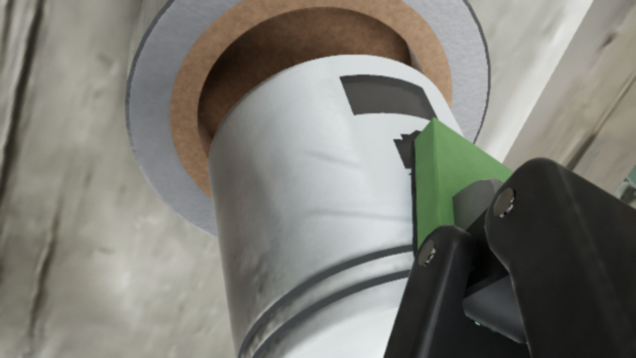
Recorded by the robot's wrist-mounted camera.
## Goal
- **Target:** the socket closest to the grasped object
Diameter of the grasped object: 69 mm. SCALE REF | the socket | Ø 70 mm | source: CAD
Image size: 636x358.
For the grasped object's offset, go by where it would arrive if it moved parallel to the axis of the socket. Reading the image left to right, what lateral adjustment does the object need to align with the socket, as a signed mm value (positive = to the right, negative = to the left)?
-1.2 mm

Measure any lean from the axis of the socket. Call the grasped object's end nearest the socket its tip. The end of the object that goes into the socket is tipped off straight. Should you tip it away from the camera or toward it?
away
